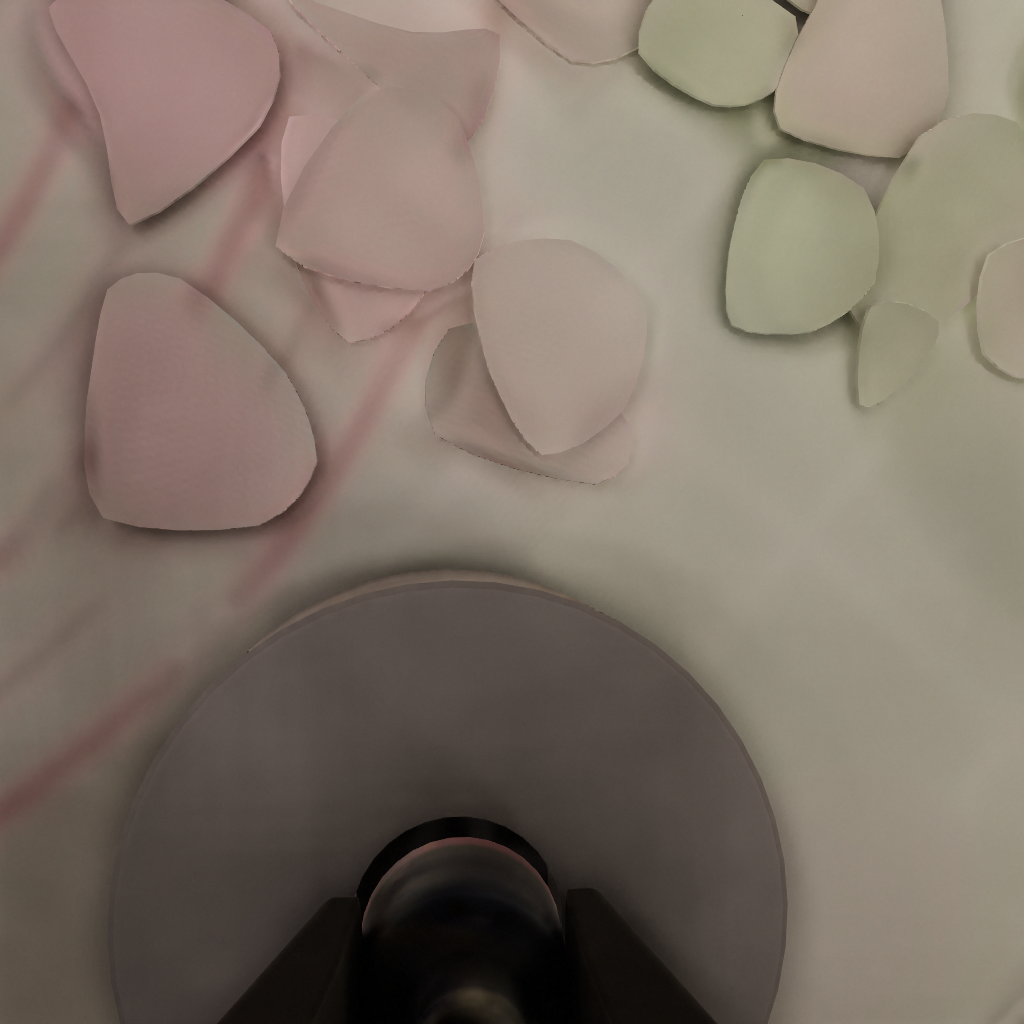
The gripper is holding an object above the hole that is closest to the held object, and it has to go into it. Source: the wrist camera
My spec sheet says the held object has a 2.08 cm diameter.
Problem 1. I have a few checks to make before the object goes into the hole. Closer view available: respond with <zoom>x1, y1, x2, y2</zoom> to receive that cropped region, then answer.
<zoom>250, 600, 670, 1020</zoom>
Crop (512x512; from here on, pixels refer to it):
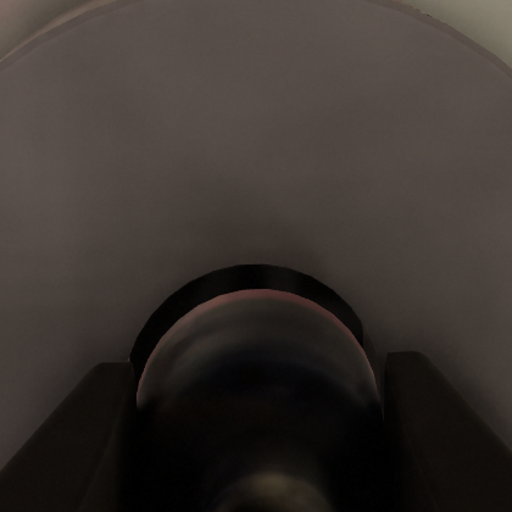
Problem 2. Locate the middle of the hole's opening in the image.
(252, 392)
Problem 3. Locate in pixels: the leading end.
(257, 411)
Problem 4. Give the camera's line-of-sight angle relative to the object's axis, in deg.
16
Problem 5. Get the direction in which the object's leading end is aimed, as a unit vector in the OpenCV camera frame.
[-0.07, 0.08, 0.99]
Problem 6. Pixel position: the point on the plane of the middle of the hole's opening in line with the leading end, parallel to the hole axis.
(255, 395)
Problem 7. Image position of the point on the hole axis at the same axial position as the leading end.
(254, 408)
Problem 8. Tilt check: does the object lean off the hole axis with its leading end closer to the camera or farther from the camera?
farther
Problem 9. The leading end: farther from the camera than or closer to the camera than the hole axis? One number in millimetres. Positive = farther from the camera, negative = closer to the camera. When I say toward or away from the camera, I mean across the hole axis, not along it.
0.3
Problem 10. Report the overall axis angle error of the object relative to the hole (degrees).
5
